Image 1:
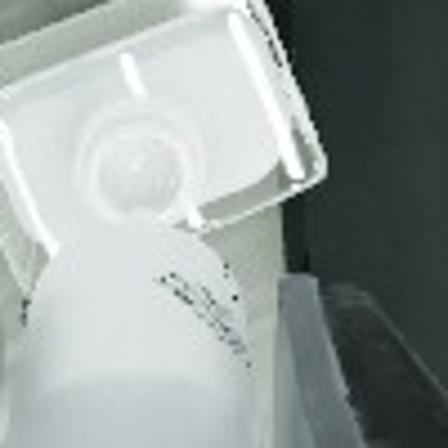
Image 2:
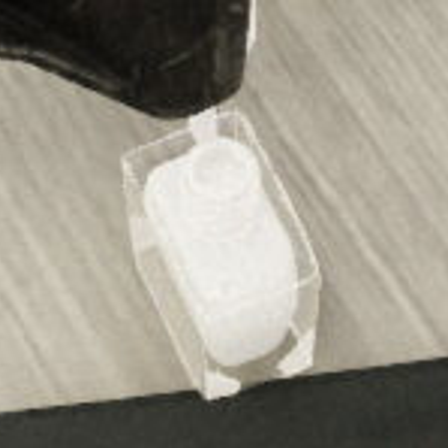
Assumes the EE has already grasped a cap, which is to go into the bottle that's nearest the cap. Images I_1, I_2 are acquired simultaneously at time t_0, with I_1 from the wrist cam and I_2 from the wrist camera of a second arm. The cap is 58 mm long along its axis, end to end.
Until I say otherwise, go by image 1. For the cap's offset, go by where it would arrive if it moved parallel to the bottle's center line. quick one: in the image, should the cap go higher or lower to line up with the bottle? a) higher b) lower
a
